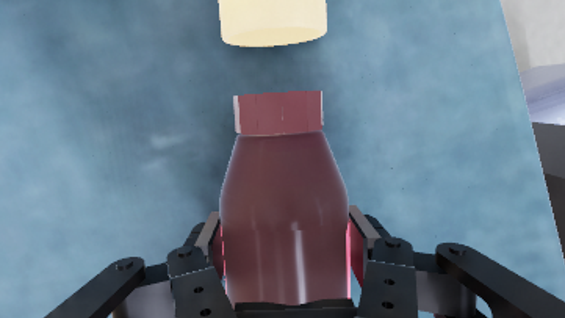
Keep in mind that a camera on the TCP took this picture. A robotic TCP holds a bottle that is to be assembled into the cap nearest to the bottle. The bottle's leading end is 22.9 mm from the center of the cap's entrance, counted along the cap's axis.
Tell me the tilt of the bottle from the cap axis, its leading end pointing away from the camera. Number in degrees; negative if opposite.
1.4

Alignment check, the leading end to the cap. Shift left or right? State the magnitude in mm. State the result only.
0 mm

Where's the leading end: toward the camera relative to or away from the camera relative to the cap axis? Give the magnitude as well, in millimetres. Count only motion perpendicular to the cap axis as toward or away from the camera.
Can't tell exactly from this view: probably between 15 mm toward and 0 mm. A closer look or another angle would help.
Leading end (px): (277, 93)
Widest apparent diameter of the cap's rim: 93 px
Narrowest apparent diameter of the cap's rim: 17 px
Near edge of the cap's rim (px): (273, 27)
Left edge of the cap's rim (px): (228, 41)
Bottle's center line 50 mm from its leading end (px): (283, 207)
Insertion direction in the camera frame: [-0.07, -0.98, -0.16]
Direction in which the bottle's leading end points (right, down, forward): [-0.06, -0.99, -0.14]
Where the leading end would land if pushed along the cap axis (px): (274, 36)
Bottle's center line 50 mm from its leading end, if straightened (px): (284, 206)
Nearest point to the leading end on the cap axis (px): (277, 93)
